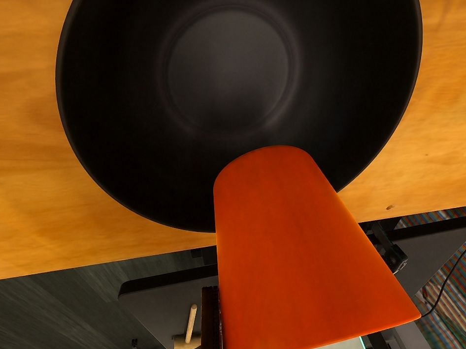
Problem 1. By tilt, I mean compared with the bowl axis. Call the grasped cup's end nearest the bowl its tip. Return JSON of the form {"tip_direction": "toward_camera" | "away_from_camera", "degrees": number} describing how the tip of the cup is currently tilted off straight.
{"tip_direction": "toward_camera", "degrees": 13}
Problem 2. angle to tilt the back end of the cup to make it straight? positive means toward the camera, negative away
+13°
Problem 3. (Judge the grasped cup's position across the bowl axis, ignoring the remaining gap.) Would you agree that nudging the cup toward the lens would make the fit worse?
No
